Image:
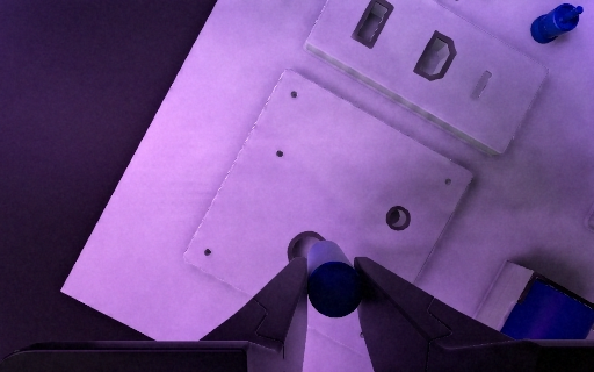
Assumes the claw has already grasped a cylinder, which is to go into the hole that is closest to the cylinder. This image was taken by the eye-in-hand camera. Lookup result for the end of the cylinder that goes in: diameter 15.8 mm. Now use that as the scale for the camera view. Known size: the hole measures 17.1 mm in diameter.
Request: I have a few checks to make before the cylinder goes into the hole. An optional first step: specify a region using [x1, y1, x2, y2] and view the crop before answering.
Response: [220, 170, 370, 320]
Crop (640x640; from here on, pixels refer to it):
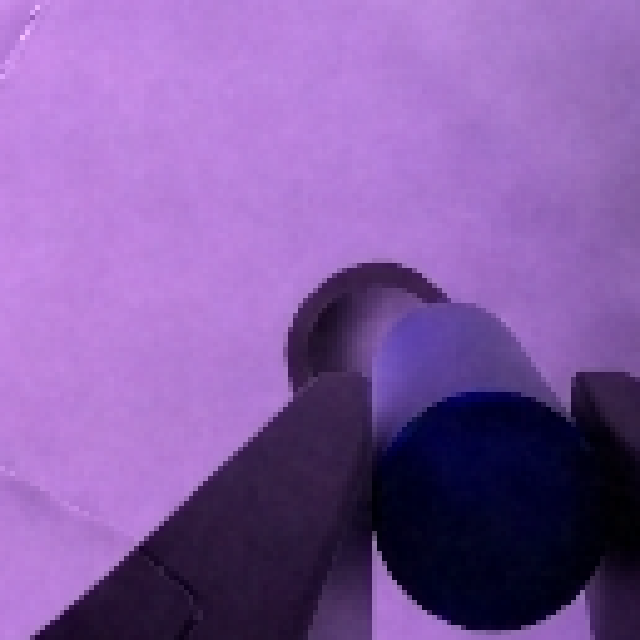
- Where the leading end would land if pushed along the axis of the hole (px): (424, 326)
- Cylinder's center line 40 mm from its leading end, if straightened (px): (519, 521)
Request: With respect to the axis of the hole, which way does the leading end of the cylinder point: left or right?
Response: Right
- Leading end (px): (450, 378)
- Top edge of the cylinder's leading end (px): (449, 300)
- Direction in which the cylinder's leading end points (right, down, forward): [0.04, 0.05, 1.00]
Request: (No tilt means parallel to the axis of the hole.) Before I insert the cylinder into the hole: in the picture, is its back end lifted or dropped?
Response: Lifted
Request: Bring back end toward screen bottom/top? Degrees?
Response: Toward screen bottom, 5°
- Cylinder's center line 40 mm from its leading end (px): (478, 474)
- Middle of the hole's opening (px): (377, 356)
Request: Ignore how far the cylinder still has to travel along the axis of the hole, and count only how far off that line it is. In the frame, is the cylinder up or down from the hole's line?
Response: It's up from the line in the frame.
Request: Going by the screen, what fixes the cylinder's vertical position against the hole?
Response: Bring it lower
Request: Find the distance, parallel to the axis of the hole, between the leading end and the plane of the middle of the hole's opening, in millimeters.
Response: Unclear when looking along the axis: about 11 to 28 mm. A side view would settle it.
